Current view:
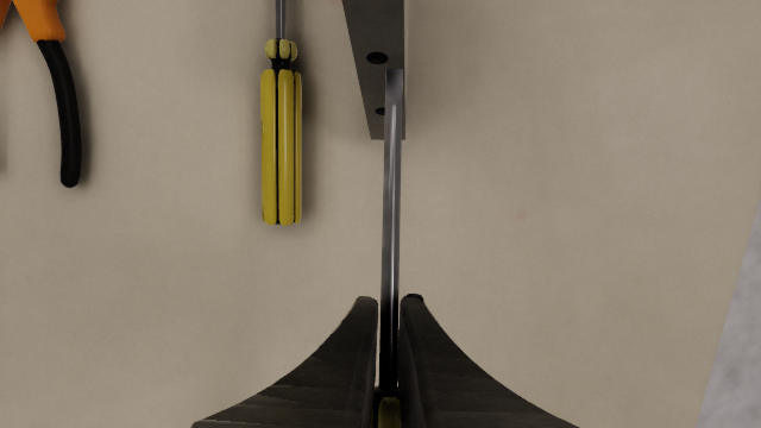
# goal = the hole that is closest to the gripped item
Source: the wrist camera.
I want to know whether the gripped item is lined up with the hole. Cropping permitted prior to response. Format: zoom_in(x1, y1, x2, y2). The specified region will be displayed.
zoom_in(310, 10, 460, 160)
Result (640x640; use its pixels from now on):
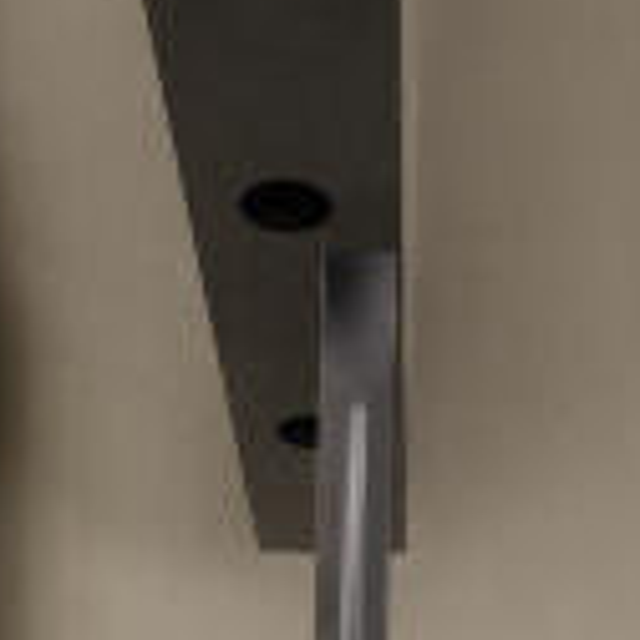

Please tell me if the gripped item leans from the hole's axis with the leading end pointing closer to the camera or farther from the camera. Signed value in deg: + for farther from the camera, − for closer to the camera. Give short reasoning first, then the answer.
Leading end at (358, 255)
20 mm back along its center line: (353, 538)
If it were straight, that would be at (349, 526)
The difference has a component of 13.7 px farther from the camera
At about 5.9 px/mm, that's 13.7 / 5.9 = 2.3 mm
Its back end leans asin(2.3 / 20) = 7° that way, so its leading end points closer to the camera
=> -7

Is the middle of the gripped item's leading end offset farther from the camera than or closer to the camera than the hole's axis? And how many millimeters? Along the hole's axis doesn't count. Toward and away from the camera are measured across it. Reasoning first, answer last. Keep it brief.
Leading end at (358, 255), hole at (286, 206)
Gap along the axis ≈ 4.9 mm
Pushed straight in, it lands at (361, 192)
Its miss has a component of 17.4 px closer to the camera
Scale that way ≈ 8.14 px/mm
Offset = 17.4 / 8.14 = 2.1 mm
=> 2.1 mm closer

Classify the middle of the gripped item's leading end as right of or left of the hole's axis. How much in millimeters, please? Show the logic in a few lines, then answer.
Leading end at (358, 255), hole at (286, 206)
Gap along the axis ≈ 4.9 mm
Pushed straight in, it lands at (361, 192)
Its miss has a component of 73.8 px right
Scale that way ≈ 14.35 px/mm
Offset = 73.8 / 14.35 = 5.1 mm
=> 5.1 mm right

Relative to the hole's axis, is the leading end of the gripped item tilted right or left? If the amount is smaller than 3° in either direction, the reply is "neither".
neither
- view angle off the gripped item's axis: 66°
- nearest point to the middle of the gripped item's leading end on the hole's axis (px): (283, 269)
